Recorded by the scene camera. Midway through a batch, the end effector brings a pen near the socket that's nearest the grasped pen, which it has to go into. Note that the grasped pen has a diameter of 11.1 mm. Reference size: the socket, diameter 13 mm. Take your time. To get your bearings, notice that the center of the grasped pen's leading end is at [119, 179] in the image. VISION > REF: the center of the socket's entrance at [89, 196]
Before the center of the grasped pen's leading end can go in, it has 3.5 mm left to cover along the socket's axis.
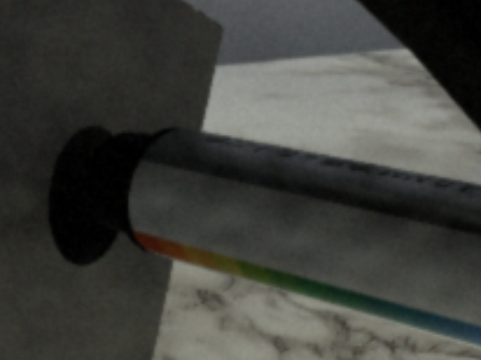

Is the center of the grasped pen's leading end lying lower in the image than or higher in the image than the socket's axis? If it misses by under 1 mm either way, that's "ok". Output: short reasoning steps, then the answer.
Leading end at [119, 179], socket at [89, 196]
Gap along the axis ≈ 3.5 mm
Pushed straight in, it lands at [87, 176]
Its miss has a component of 19.5 px up in the image
Scale that way ≈ 10.91 px/mm
Offset = 19.5 / 10.91 = 1.8 mm
=> higher
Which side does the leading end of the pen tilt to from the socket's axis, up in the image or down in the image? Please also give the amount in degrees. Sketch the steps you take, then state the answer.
Leading end at [119, 179]
30 mm back along its center line: [382, 243]
If it were straight, that would be at [441, 210]
The difference has a component of 38.2 px down in the image
At about 13.27 px/mm, that's 38.2 / 13.27 = 2.9 mm
Its tail end leans asin(2.9 / 30) = 6° that way, so its leading end points up in the image
=> 6° up
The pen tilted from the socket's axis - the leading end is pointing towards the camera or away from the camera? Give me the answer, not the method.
away
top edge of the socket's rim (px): [97, 125]
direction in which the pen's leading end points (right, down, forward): [-0.56, -0.28, 0.78]
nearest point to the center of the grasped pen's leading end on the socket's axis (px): [120, 199]
